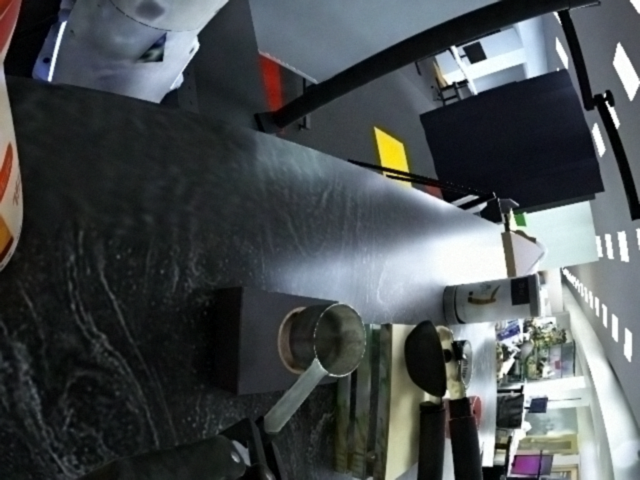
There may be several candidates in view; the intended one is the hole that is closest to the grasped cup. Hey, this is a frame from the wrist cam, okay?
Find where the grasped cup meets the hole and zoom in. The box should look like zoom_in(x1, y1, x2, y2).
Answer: zoom_in(220, 220, 430, 430)
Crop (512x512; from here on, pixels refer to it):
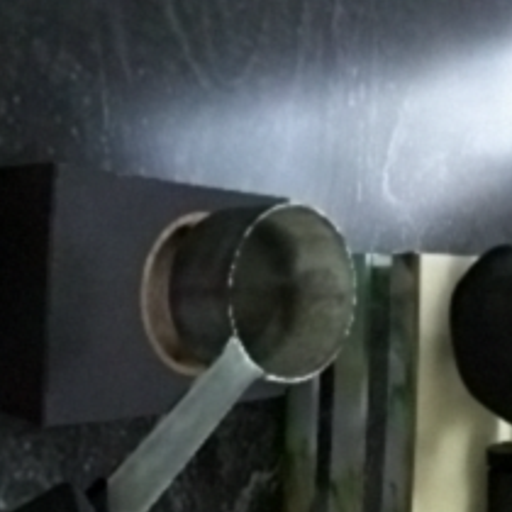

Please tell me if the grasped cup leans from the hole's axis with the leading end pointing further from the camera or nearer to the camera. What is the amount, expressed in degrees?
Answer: 7° further

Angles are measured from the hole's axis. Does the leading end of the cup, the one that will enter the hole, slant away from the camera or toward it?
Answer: away
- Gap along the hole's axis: 29.7 mm
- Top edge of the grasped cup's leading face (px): (233, 211)
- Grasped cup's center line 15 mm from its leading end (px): (270, 291)
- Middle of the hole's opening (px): (203, 294)
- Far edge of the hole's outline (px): (253, 297)

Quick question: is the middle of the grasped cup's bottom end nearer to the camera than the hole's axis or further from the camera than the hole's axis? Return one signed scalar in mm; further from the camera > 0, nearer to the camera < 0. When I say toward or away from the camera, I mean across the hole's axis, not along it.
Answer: -21.2

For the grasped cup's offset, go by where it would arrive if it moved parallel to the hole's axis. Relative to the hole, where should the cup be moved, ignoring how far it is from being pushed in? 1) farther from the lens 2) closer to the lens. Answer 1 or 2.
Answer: 1
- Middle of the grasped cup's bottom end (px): (229, 290)
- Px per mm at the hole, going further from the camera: 2.3

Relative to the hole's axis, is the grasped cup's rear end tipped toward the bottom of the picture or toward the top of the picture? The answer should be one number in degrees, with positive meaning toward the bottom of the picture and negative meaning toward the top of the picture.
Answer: 0
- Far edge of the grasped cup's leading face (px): (286, 293)
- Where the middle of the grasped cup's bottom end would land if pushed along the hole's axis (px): (151, 285)
